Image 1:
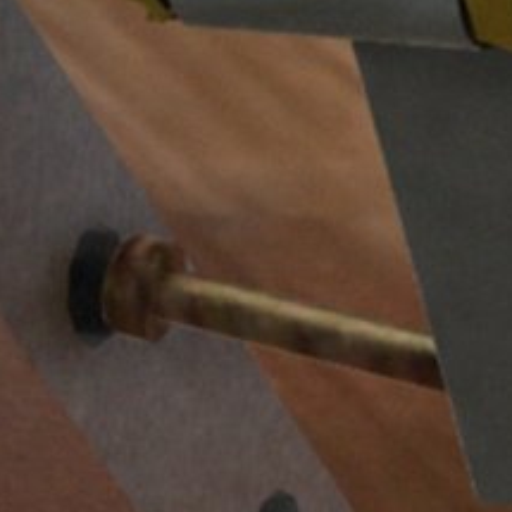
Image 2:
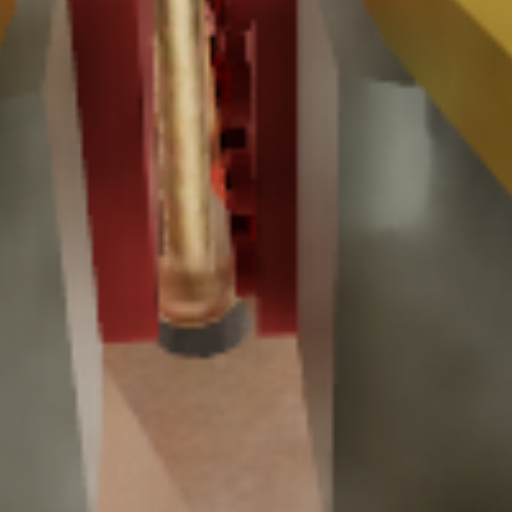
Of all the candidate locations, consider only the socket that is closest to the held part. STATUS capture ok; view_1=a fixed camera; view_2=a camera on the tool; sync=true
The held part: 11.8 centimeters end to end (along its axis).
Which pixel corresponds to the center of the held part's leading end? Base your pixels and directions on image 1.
(119, 281)
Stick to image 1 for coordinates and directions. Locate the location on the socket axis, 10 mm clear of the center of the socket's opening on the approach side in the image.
(205, 293)
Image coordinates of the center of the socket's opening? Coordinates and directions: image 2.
(197, 321)
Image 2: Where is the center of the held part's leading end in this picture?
(192, 307)
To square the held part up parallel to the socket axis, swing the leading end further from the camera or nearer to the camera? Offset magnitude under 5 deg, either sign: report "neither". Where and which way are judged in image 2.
further
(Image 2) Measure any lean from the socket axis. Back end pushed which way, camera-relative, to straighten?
Toward the camera.
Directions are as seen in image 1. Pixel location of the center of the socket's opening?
(97, 284)
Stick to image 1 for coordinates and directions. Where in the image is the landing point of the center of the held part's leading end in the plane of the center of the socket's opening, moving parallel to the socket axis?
(98, 279)
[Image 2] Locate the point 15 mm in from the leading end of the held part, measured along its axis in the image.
(185, 163)
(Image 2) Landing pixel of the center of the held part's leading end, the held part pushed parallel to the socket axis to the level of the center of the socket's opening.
(193, 323)
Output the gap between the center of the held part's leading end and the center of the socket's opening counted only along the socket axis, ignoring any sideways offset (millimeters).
2 mm
